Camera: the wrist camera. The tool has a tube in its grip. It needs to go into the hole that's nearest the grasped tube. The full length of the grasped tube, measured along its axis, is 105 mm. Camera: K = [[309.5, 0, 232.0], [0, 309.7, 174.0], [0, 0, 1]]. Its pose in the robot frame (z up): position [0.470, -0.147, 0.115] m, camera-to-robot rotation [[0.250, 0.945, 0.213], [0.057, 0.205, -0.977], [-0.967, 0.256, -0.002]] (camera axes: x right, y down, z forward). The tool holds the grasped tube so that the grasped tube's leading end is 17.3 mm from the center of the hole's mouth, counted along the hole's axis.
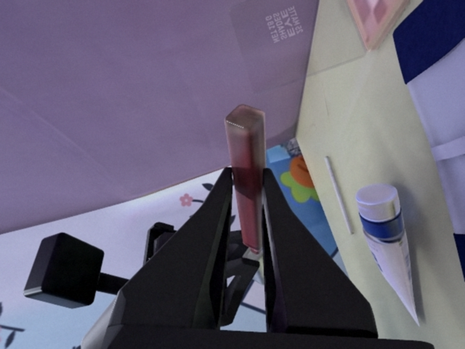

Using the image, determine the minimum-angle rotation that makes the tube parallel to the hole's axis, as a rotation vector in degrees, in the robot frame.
[4, 6, -1]

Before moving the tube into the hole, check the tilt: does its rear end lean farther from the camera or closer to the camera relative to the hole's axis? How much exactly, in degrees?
0 degrees

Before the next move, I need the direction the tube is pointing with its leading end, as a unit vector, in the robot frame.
[0.80, -0.60, 0.07]

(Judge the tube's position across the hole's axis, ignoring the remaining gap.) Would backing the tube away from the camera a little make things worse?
No

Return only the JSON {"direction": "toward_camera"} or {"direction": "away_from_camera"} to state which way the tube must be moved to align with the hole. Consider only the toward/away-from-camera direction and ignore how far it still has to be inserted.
{"direction": "away_from_camera"}

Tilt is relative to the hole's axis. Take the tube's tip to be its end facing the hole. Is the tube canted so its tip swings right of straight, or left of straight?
Left

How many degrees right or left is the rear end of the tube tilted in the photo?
7° right.

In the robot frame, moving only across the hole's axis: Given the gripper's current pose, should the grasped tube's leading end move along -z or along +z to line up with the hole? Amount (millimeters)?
+z, 4.0 mm
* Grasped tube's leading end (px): (256, 249)
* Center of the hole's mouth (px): (253, 255)
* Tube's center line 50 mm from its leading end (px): (252, 202)
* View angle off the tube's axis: 27 degrees
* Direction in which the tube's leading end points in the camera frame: [0.10, 0.65, 0.75]
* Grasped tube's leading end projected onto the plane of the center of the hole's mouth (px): (260, 260)
